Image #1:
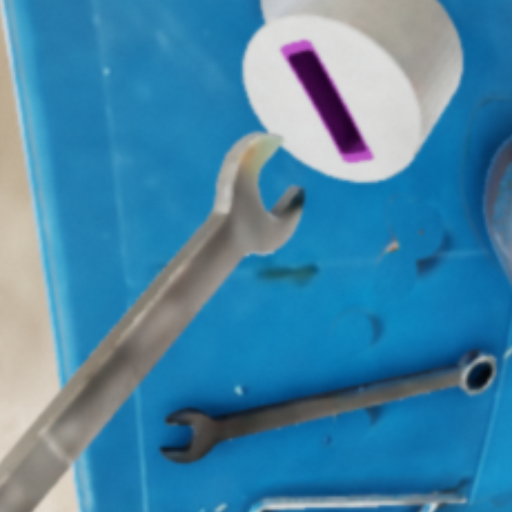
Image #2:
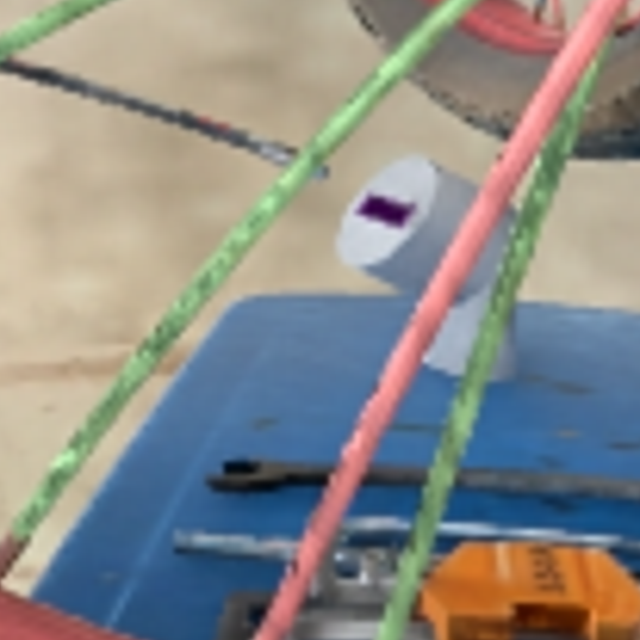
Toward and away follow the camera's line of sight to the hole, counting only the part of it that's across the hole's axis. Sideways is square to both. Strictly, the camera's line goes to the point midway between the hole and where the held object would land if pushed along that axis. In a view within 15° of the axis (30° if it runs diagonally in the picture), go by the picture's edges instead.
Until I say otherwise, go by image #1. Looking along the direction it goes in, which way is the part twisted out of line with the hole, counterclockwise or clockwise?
It's twisted 12° clockwise out of line.
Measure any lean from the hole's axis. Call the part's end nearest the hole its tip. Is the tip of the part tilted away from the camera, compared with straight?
No
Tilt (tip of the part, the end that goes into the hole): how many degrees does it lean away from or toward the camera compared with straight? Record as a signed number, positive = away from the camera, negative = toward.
-3°
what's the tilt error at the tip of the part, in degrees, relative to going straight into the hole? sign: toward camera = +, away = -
+3°
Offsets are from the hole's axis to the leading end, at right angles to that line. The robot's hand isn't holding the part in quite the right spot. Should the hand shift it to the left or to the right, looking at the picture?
It should shift it to the left.
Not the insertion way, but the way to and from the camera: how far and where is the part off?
3.2 mm too close to the camera
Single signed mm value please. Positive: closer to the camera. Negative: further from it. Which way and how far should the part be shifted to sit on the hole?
-3.2
